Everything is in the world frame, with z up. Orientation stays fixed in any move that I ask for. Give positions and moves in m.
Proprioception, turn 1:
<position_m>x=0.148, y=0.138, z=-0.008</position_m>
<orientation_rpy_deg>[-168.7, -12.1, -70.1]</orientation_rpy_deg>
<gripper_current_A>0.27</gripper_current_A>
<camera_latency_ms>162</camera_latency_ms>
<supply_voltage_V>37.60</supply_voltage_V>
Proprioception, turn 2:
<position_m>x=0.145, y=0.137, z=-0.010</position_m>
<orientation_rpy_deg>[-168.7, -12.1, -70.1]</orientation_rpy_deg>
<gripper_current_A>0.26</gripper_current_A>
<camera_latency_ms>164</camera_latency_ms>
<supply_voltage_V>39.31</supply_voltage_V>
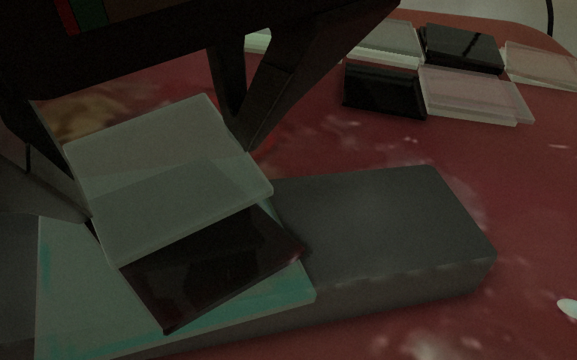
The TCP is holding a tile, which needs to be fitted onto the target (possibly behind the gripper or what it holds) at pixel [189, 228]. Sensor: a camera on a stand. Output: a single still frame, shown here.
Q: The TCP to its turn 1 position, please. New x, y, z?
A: x=0.148, y=0.138, z=-0.008
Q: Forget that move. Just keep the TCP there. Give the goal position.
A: x=0.145, y=0.137, z=-0.010
